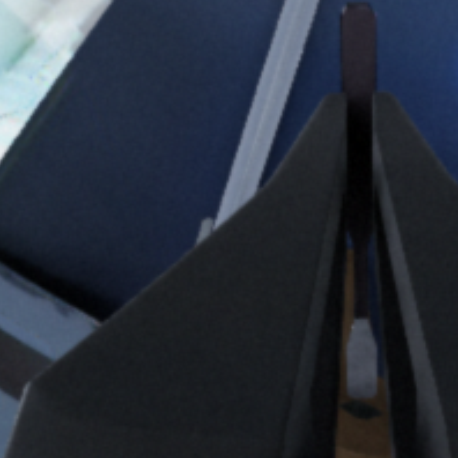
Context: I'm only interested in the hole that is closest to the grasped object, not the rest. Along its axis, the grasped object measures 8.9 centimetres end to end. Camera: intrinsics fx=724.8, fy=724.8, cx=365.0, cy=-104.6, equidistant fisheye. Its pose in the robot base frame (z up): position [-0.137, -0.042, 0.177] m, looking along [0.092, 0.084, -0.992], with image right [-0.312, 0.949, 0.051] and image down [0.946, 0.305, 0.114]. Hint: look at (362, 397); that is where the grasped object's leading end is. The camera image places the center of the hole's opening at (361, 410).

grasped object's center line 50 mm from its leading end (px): (360, 215)
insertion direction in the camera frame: [-0.31, 0.95, 0.09]
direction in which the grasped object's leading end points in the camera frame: [0.00, 0.98, 0.17]
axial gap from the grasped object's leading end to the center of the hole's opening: 1.8 mm
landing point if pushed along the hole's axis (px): (359, 403)
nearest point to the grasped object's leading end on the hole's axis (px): (363, 404)

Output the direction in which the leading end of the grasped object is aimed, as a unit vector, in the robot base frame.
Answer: [0.95, 0.32, -0.06]

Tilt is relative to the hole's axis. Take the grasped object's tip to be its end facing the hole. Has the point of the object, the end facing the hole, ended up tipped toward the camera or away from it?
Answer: Away from it

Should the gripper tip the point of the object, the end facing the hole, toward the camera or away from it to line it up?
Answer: Toward the camera

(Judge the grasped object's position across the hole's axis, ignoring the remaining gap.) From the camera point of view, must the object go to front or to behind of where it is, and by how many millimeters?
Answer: To front, 1.9 mm

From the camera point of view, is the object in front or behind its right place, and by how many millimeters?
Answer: Behind, 1.9 mm

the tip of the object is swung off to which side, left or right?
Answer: right

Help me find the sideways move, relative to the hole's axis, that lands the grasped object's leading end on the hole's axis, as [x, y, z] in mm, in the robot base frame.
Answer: [0.0, 0.2, 2.1]

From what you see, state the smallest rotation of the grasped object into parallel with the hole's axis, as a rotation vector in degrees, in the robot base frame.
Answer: [0, -4, -19]

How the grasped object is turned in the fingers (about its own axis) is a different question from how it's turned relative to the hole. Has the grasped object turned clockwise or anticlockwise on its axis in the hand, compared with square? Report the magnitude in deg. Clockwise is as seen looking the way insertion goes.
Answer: Can't tell exactly from this view: probably between 25 degrees clockwise and 4 degrees anticlockwise. I'd look again from closer, or from another side.

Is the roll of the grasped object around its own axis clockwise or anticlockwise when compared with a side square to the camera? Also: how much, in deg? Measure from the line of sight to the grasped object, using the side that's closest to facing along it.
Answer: Hard to tell from this view: somewhere between 6 degrees clockwise and 23 degrees anticlockwise. I'd look again from closer, or from another side.
